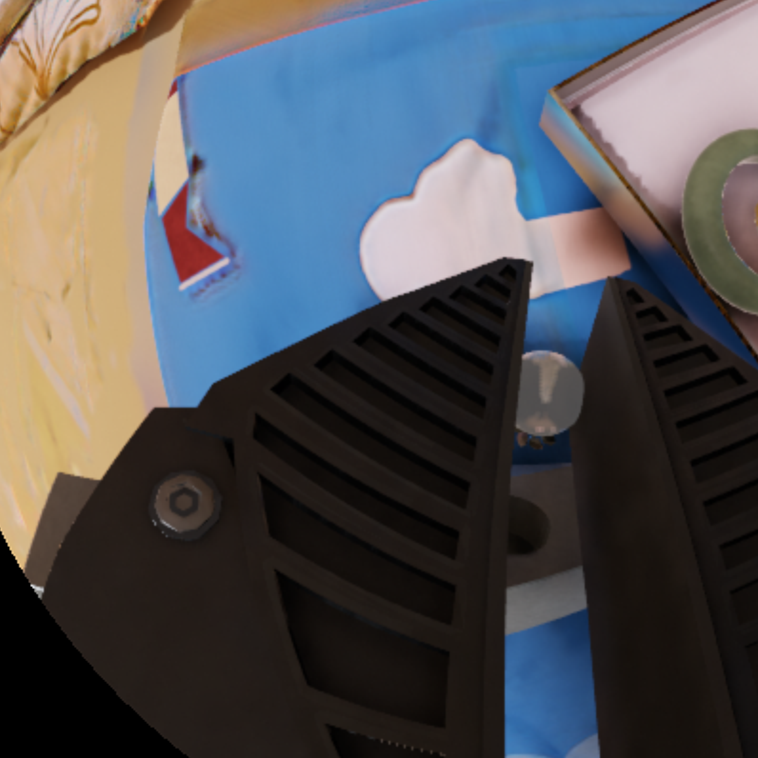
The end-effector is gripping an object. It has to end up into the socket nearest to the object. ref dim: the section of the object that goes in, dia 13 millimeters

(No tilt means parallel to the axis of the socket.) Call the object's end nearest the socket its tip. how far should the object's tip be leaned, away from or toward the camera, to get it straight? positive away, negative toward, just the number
-20°

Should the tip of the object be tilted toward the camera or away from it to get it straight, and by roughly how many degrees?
Toward the camera, 20°

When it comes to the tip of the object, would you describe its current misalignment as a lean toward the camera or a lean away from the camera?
Away
